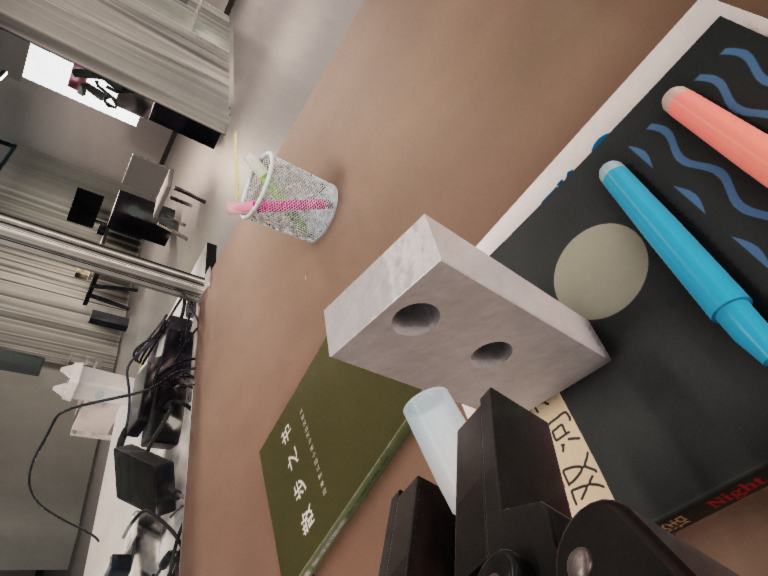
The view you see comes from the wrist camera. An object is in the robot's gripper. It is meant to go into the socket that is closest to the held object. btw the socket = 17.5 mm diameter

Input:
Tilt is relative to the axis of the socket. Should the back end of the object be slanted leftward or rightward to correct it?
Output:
It should be slanted leftward.
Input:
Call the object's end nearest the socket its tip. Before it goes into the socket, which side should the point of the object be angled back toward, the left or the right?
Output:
It should be angled back toward the right.
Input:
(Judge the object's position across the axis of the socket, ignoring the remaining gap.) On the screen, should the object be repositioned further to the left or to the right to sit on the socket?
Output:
It should be repositioned further to the right.
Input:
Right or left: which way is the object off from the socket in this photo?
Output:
It's off to the left.
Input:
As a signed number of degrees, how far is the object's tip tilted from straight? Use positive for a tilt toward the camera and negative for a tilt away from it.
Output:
+3°
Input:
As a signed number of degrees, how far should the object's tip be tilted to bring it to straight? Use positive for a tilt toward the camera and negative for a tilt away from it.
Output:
-3°
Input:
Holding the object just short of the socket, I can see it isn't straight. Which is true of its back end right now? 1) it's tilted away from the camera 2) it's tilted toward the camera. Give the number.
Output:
1
